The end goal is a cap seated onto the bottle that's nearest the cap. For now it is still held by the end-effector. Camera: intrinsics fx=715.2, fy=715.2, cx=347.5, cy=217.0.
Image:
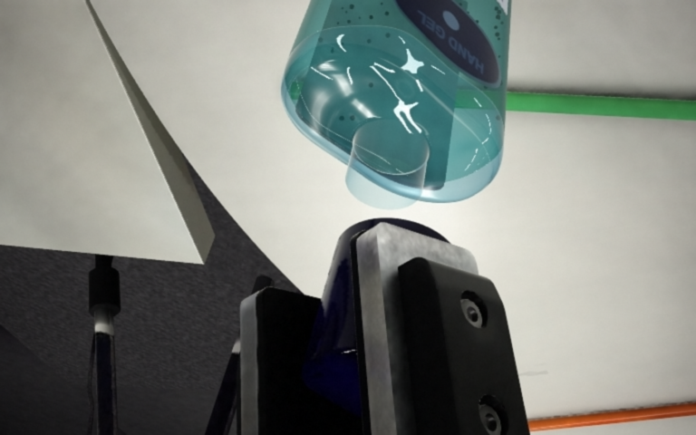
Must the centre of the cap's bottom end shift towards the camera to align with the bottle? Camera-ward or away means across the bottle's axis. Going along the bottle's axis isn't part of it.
yes
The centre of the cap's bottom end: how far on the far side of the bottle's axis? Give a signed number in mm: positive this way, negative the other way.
2.2
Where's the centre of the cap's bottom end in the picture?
[397, 257]
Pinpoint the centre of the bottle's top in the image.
[392, 147]
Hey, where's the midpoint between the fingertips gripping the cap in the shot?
[354, 280]
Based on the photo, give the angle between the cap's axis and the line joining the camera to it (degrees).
53°
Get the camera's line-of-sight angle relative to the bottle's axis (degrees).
45°
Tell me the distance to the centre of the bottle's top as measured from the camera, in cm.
14.3 cm
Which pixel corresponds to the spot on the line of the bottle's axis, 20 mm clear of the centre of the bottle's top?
[376, 224]
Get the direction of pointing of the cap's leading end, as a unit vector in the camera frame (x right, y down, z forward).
[0.19, -0.75, 0.63]
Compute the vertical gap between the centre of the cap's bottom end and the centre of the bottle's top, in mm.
24.9 mm
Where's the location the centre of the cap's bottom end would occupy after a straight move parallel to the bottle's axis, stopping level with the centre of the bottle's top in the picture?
[414, 158]
